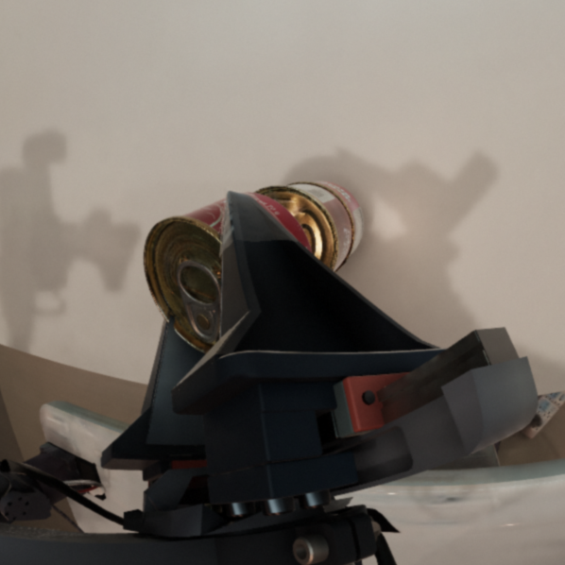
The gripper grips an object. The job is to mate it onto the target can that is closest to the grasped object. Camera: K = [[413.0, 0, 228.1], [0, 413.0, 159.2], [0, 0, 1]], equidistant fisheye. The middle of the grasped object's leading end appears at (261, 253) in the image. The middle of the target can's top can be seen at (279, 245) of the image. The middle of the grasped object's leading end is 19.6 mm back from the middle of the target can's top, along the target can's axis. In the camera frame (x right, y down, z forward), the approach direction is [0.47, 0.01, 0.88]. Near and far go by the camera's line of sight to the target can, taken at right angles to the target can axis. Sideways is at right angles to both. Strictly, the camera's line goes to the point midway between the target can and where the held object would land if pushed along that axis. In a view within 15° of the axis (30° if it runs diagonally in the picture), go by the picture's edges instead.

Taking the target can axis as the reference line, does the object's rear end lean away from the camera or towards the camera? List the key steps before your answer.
If it were straight, the object would be seen about 27° from end-on
It's seen about 44° from end-on
Its rear end leans 44 - 27 = 17° away from the camera, so its leading end points towards the camera
So: away
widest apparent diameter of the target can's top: 119 px
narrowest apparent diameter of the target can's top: 109 px
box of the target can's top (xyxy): [226, 185, 337, 302]
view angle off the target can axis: 24°
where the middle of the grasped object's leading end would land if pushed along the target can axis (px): (278, 244)
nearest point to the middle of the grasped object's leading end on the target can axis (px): (261, 254)
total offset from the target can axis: 0.5 mm
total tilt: 18°
